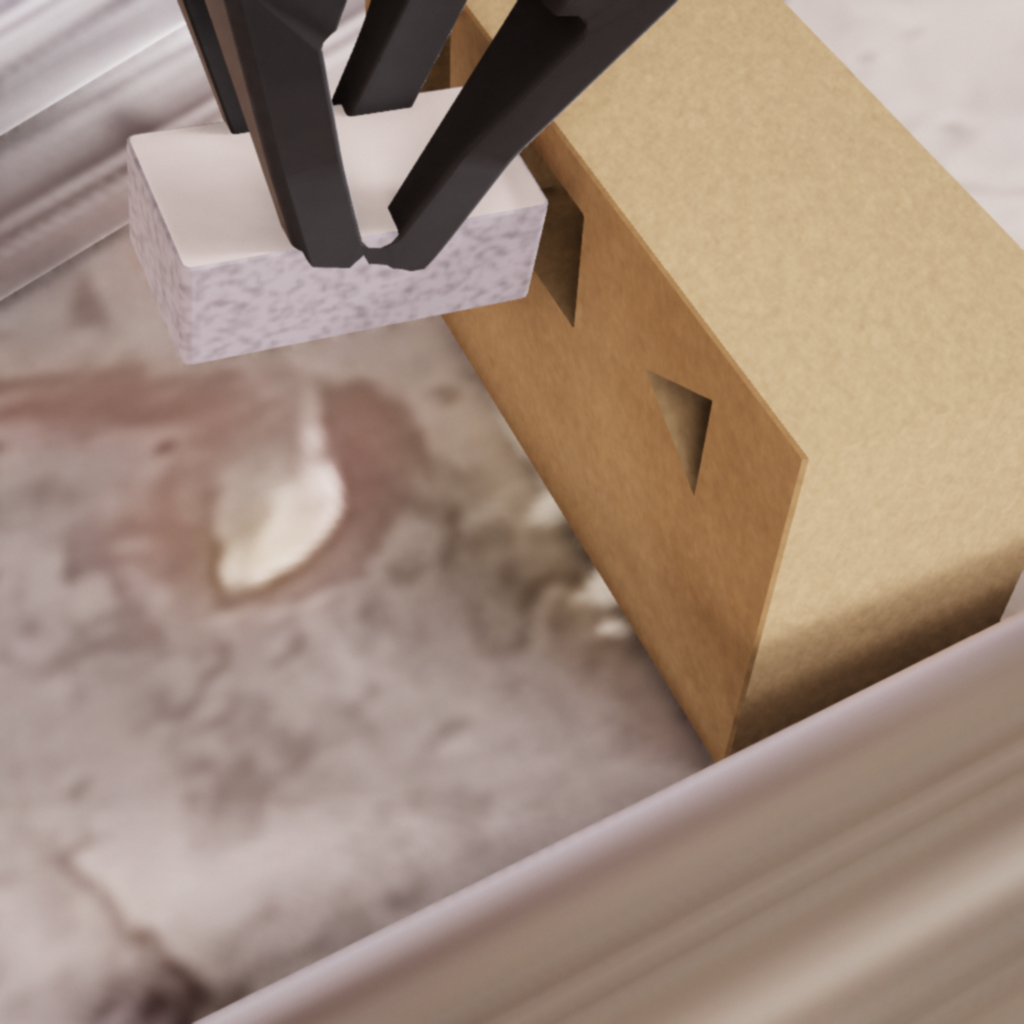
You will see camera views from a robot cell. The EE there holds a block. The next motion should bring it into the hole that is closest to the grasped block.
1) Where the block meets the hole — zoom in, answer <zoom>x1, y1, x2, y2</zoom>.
<zoom>50, 0, 660, 610</zoom>
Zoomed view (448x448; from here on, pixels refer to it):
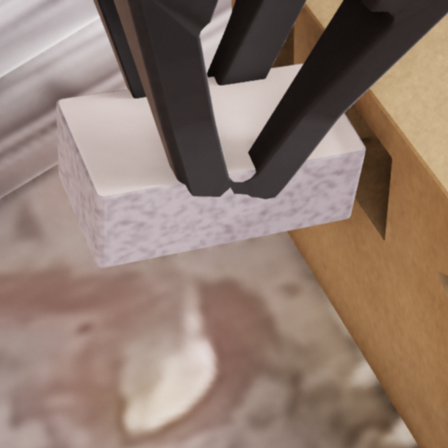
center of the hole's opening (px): (355, 153)
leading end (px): (332, 139)
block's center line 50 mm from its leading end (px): (113, 177)
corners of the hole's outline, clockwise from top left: (325, 66), (392, 158), (384, 241), (322, 150)
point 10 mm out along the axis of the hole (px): (314, 164)
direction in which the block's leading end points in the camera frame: [0.90, -0.23, 0.36]
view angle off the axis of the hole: 69 deg
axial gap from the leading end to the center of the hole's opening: 5.5 mm
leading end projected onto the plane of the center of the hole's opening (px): (355, 133)

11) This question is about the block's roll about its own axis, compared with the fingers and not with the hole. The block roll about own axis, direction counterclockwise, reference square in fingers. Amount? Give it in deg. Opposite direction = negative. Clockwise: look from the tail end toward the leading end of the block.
-6

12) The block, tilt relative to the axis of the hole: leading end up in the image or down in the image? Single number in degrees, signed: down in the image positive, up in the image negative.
5

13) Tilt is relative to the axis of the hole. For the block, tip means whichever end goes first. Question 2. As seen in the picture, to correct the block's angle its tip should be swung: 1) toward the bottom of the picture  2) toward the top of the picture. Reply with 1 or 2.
2

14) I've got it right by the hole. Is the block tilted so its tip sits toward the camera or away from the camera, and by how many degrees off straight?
Tip away from the camera, 3°

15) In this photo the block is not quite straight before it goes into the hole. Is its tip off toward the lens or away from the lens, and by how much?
Away from the lens, 3°

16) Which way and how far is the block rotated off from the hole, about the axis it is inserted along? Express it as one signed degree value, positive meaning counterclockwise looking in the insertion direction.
-4°

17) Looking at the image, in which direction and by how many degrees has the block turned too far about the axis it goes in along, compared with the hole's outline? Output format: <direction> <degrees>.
clockwise 4

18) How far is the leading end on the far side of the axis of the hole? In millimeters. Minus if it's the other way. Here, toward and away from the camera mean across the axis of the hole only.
-3.2

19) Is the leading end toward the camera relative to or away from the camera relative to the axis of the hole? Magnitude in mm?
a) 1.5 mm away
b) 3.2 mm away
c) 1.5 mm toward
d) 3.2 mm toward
d
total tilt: 6 deg
